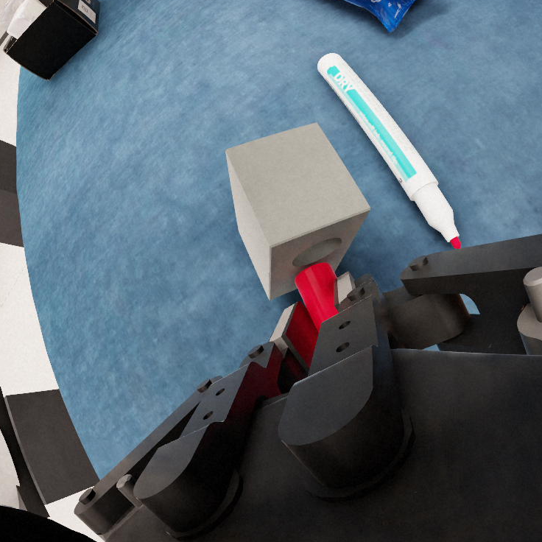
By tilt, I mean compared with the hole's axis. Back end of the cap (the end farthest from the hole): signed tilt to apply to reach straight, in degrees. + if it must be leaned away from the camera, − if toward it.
7.1°

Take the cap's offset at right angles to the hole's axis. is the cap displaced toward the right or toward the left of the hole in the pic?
toward the left

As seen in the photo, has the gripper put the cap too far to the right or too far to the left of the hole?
It has put it too far to the left.

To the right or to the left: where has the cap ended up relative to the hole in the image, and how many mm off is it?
To the left, 5.6 mm

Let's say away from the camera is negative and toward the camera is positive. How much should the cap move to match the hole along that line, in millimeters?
+14.2 mm
